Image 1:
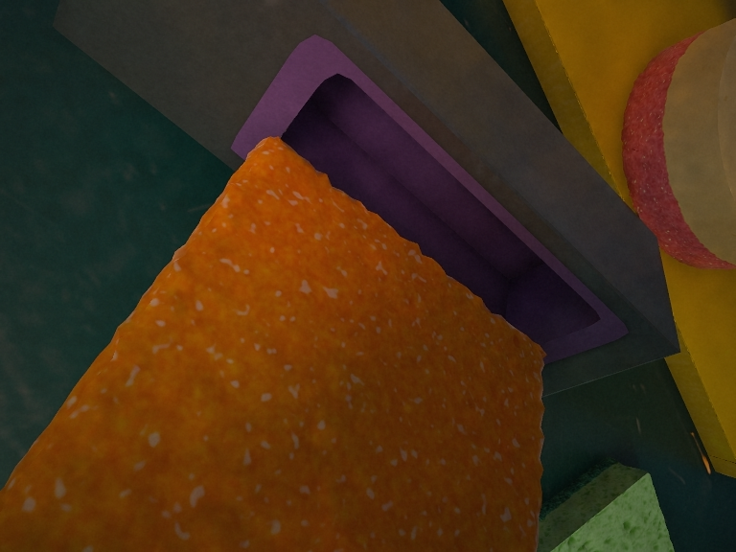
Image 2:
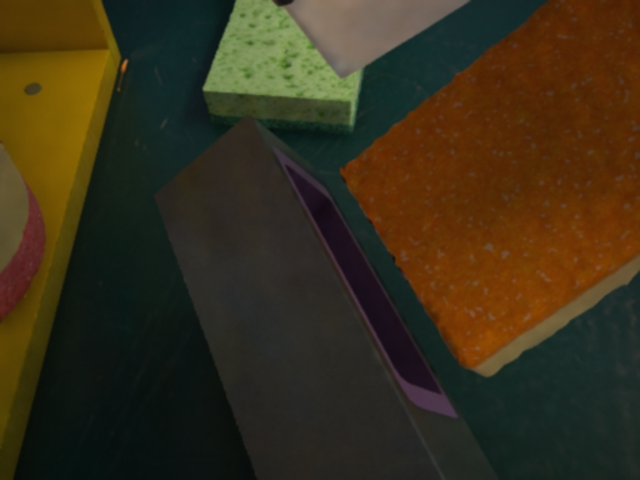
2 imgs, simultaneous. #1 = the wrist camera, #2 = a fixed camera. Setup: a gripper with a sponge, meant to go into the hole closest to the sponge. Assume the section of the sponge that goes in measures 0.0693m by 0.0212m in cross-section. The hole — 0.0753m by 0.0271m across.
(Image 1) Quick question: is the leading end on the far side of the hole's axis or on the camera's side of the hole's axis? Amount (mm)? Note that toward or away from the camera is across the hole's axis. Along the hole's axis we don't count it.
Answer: 2.0 mm to the far side
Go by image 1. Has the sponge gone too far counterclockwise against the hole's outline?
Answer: Yes
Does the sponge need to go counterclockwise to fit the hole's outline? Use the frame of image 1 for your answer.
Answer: No
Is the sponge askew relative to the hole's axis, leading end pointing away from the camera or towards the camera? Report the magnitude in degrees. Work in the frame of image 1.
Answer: 0.7° towards
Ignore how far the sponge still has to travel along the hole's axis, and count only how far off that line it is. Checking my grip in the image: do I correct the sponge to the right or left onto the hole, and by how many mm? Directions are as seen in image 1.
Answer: Right, 7.3 mm
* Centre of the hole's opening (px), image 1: [436, 241]
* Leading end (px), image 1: [390, 272]
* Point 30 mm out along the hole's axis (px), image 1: [408, 356]
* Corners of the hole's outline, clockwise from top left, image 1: [336, 65], [605, 319], [504, 360], [258, 159]
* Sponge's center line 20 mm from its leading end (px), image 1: [364, 353]
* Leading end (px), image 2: [405, 271]
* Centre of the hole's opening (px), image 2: [359, 273]
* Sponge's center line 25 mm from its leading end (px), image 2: [481, 215]
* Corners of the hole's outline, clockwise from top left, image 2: [282, 161], [329, 197], [444, 398], [400, 379]
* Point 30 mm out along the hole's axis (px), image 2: [447, 206]
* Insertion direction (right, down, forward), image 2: [-0.76, 0.60, 0.24]
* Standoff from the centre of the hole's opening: 10.3 mm
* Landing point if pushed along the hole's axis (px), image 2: [376, 293]
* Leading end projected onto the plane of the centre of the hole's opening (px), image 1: [401, 239]
